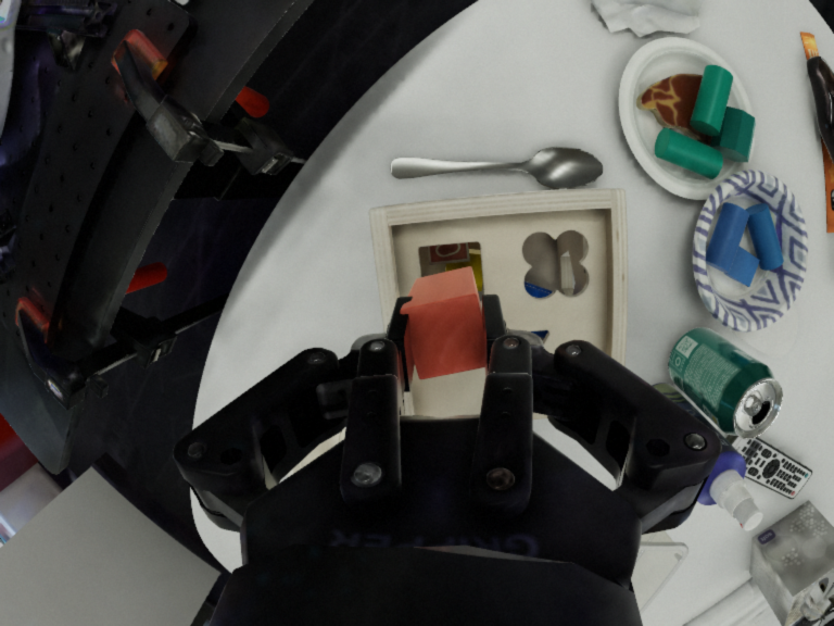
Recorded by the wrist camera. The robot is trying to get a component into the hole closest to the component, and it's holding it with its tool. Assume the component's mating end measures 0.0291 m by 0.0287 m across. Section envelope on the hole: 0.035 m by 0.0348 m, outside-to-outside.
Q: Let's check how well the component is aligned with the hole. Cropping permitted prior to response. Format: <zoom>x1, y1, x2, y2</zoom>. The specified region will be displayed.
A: <zoom>350, 210, 510, 370</zoom>
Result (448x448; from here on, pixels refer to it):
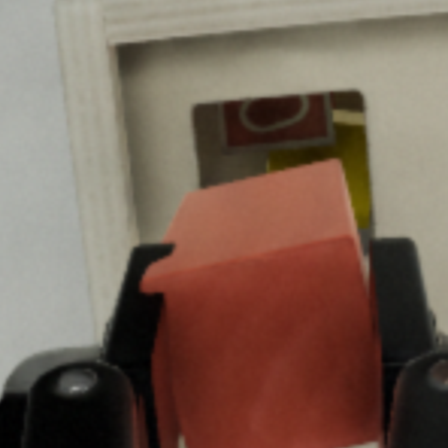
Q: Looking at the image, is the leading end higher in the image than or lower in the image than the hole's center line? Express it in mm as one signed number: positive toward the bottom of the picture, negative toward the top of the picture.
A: 7.6
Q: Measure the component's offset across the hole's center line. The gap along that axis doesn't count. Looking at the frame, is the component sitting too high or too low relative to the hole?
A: Too low
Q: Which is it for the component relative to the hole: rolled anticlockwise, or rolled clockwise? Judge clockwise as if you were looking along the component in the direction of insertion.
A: Anticlockwise
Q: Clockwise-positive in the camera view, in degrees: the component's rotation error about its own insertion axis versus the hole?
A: -9°
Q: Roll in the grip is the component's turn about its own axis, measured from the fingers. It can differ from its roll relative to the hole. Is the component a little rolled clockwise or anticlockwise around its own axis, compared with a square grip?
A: Anticlockwise
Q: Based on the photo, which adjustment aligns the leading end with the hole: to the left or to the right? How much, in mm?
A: 0.6 mm right
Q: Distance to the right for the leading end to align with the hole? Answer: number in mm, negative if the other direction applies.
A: 0.6
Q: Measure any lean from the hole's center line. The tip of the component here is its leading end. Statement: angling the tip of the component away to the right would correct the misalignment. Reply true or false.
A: false
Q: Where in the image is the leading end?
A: (280, 251)
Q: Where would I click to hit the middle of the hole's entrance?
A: (284, 182)
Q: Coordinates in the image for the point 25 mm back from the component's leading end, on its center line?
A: (276, 289)
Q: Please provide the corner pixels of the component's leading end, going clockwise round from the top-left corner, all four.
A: (183, 192), (339, 155), (375, 309), (223, 343)
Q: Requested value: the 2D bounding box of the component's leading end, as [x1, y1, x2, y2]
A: [183, 155, 375, 343]
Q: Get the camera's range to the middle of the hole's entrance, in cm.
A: 23.9 cm
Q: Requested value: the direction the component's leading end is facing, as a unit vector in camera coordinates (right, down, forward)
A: [0.10, -0.27, 0.96]
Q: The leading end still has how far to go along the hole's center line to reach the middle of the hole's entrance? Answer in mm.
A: Hard to tell from nearly end-on: probably 8 to 33 mm. A look from the side would settle it.
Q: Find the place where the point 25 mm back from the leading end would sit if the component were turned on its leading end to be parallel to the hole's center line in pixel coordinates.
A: (280, 289)
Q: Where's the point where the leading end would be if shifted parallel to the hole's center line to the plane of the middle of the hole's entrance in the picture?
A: (280, 220)
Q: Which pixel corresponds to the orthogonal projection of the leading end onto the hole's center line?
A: (285, 210)
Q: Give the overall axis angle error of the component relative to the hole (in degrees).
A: 2
